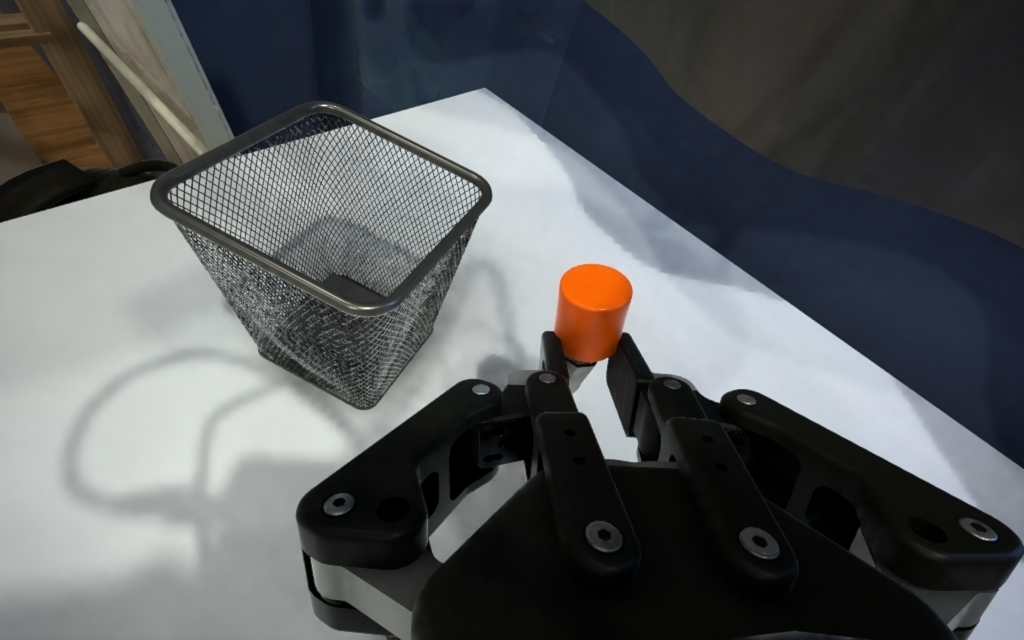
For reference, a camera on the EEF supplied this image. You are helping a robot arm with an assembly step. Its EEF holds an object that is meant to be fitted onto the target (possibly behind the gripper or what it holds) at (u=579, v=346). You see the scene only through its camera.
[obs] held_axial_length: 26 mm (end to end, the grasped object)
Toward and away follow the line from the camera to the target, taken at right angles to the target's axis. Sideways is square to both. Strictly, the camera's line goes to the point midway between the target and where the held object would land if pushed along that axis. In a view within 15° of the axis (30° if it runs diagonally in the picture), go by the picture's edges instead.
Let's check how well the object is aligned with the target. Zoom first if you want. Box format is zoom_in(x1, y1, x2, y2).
zoom_in(530, 260, 660, 390)
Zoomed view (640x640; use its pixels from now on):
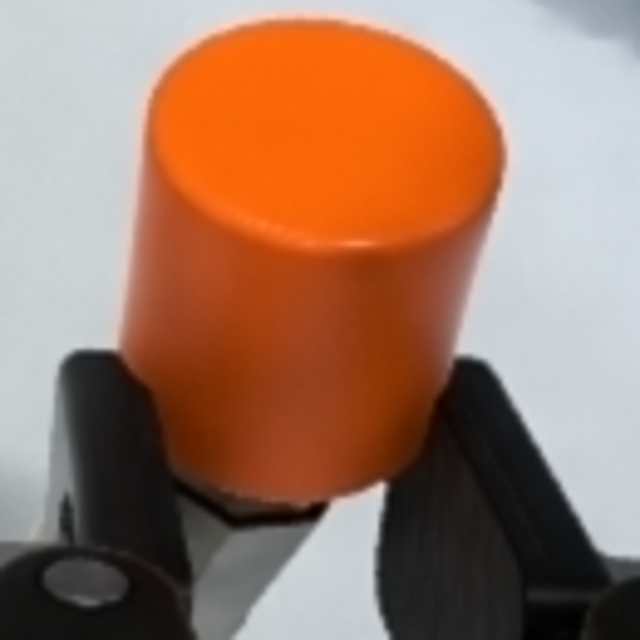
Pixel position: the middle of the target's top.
(242, 427)
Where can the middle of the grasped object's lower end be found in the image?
(275, 385)
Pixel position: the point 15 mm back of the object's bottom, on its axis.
(302, 243)
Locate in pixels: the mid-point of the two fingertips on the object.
(261, 456)
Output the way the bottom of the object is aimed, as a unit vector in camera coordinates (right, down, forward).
[-0.02, 0.71, 0.71]
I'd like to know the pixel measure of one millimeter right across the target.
12.9
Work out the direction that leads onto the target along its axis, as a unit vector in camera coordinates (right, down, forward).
[-0.25, 0.58, 0.77]
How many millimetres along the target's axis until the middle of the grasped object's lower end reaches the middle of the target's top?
6.1 mm
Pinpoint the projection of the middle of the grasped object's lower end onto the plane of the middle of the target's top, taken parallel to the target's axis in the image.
(245, 429)
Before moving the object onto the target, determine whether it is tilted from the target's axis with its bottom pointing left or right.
Right
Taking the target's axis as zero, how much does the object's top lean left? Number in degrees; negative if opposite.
15
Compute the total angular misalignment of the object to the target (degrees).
15
